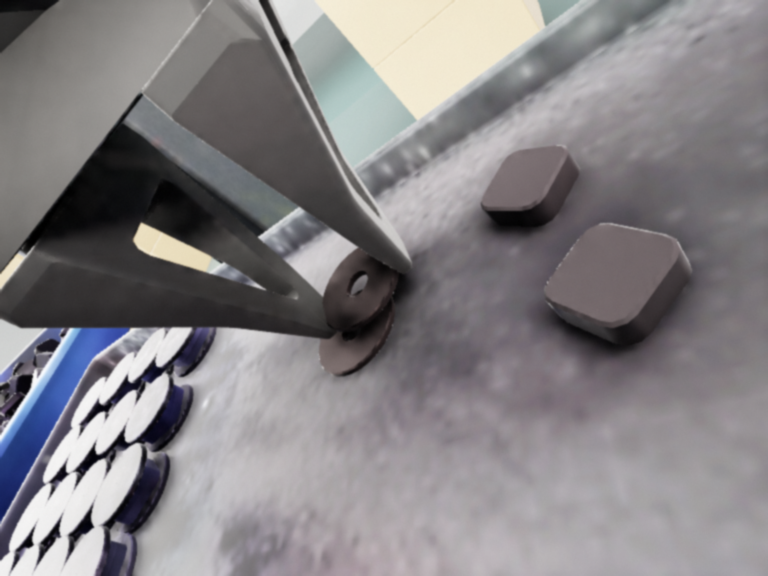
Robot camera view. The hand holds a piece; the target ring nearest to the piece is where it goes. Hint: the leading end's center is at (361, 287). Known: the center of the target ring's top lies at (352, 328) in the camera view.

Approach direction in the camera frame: [0.66, 0.53, 0.54]
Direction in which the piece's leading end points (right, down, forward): [0.64, 0.47, 0.60]
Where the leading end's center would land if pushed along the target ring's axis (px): (371, 295)

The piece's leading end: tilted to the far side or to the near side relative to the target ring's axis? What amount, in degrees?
4.7° to the far side

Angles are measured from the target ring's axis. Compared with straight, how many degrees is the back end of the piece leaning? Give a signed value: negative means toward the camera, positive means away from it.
-4.7°

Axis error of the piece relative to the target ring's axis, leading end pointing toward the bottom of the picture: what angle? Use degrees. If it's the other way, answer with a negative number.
-2.8

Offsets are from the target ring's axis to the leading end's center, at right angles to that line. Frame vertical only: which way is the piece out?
Toward the top
